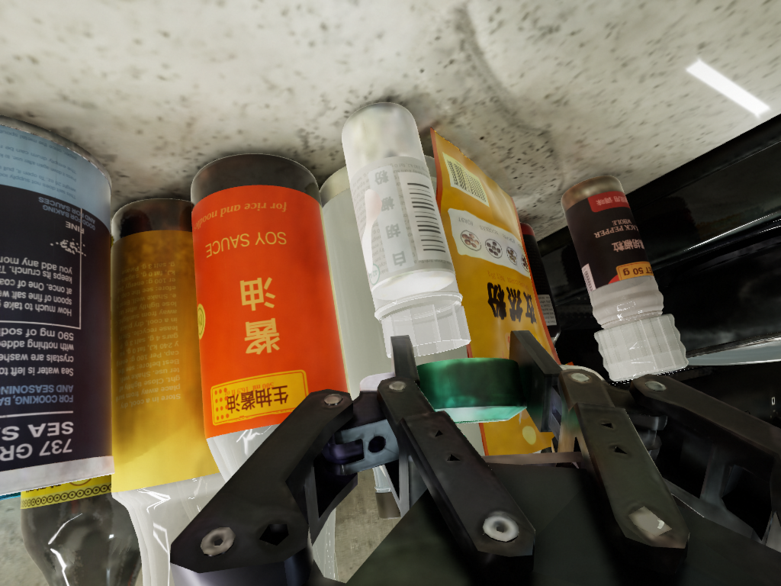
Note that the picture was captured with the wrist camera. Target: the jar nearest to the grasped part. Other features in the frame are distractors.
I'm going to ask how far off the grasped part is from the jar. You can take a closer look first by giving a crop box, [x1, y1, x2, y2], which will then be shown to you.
[350, 230, 630, 510]
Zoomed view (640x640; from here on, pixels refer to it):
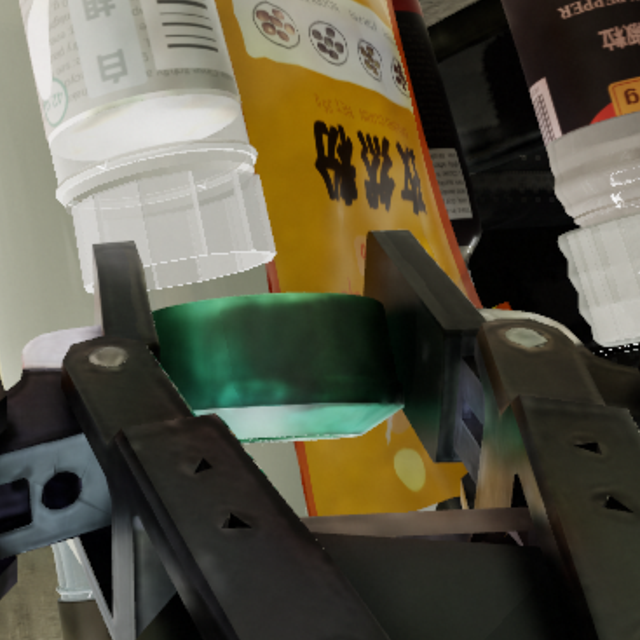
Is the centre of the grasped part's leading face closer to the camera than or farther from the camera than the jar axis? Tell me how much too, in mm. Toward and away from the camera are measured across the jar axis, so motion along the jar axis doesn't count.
Can't tell exactly from this view: probably between 23 mm closer and 13 mm closer. I'd look again from closer, or from another side.
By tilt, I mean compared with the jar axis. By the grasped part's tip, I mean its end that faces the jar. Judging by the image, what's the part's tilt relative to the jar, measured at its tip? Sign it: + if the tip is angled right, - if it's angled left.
7°
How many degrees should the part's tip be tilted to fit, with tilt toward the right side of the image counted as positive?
-7°
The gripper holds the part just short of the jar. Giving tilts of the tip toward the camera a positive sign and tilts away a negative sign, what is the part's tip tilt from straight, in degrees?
-4°
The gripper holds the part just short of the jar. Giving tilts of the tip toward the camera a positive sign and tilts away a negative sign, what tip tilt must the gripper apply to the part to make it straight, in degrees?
+4°
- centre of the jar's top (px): [179, 274]
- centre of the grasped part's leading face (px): [256, 314]
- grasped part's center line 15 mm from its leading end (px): [265, 408]
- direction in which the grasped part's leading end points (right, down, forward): [-0.04, -0.95, 0.32]
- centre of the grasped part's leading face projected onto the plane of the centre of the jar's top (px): [242, 248]
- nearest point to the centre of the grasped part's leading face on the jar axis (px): [191, 334]
